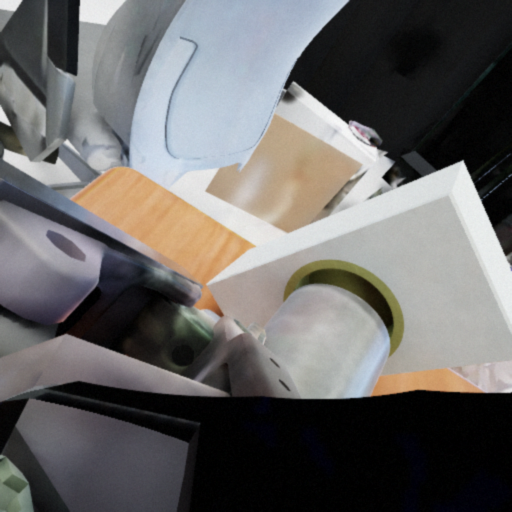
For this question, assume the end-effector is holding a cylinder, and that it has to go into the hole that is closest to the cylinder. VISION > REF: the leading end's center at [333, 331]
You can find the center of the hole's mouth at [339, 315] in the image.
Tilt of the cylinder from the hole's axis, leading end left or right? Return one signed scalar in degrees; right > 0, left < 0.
1
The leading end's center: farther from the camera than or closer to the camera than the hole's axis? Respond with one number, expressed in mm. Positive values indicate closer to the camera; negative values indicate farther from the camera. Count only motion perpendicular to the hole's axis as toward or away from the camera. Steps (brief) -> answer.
Leading end at [333, 331], hole at [339, 315]
Gap along the axis ≈ 14.6 mm
Pushed straight in, it lands at [345, 311]
Its miss has a component of 6.2 px closer to the camera
Scale that way ≈ 1.88 px/mm
Offset = 6.2 / 1.88 = 3.3 mm
Final answer: 3.3
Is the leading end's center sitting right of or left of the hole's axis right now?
Right
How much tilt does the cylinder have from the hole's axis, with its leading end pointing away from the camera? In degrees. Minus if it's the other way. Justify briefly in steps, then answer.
Leading end at [333, 331]
30 mm back along its center line: [299, 385]
If it were straight, that would be at [303, 381]
The difference has a component of 6.0 px farther from the camera
At about 2.01 px/mm, that's 6.0 / 2.01 = 3.0 mm
Its tail end leans asin(3.0 / 30) = 6° that way, so its leading end points closer to the camera
Final answer: -6
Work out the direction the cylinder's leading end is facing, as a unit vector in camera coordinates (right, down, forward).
[0.52, -0.48, 0.71]
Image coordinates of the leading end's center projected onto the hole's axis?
[327, 335]
